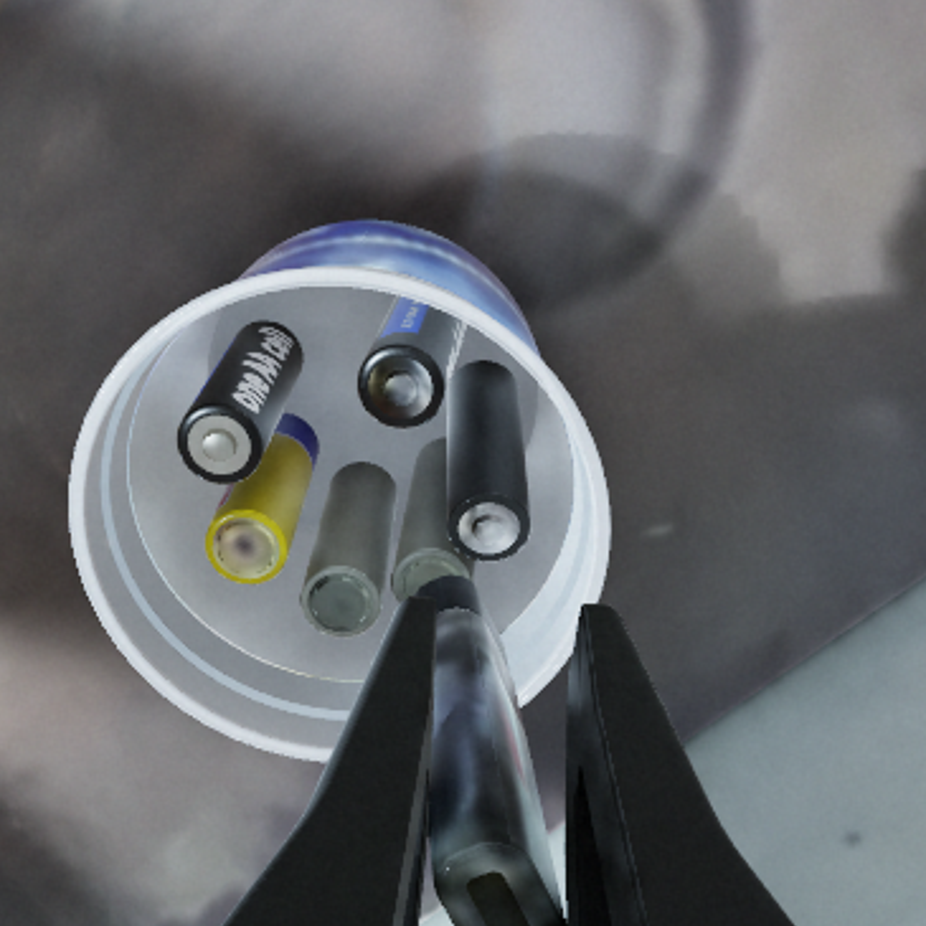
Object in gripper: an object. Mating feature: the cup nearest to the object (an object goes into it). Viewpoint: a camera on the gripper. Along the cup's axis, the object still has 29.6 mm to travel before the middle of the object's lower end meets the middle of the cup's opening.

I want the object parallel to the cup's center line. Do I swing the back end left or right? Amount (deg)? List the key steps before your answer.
Leading end at [458, 627]
50 mm back along its center line: [496, 869]
If it were straight, that would be at [450, 873]
The difference has a component of 44.7 px right
At about 10.19 px/mm, that's 44.7 / 10.19 = 4.4 mm
Its back end leans asin(4.4 / 50) = 5° that way, so its leading end points left
Final answer: Left, 5 degrees
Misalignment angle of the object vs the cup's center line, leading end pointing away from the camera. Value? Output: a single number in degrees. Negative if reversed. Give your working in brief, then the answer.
Leading end at [458, 627]
50 mm back along its center line: [496, 869]
If it were straight, that would be at [450, 873]
The difference has a component of 7.9 px towards the camera
At about 8.09 px/mm, that's 7.9 / 8.09 = 1.0 mm
Its back end leans asin(1.0 / 50) = 1° that way, so its leading end points away from the camera
Final answer: 1
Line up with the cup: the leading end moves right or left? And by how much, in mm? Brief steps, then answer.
Leading end at [458, 627], cup at [340, 541]
Gap along the axis ≈ 29.6 mm
Pushed straight in, it lands at [462, 533]
Its miss has a component of 119.6 px right
Scale that way ≈ 6.63 px/mm
Offset = 119.6 / 6.63 = 18.0 mm
Final answer: Left, 18.0 mm
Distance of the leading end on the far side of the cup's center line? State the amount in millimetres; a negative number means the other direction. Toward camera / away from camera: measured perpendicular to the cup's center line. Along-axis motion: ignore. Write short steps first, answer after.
Leading end at [458, 627], cup at [340, 541]
Gap along the axis ≈ 29.6 mm
Pushed straight in, it lands at [462, 533]
Its miss has a component of 24.3 px towards the camera
Scale that way ≈ 6.01 px/mm
Offset = 24.3 / 6.01 = 4.0 mm
Final answer: -4.0
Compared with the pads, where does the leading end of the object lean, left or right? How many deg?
Left, 5 degrees
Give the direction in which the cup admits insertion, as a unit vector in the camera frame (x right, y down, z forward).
[0.01, -0.48, 0.88]
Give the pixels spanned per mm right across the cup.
6.6
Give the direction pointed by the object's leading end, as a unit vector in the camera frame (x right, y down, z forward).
[-0.08, -0.48, 0.88]
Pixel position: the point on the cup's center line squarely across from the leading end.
[318, 636]
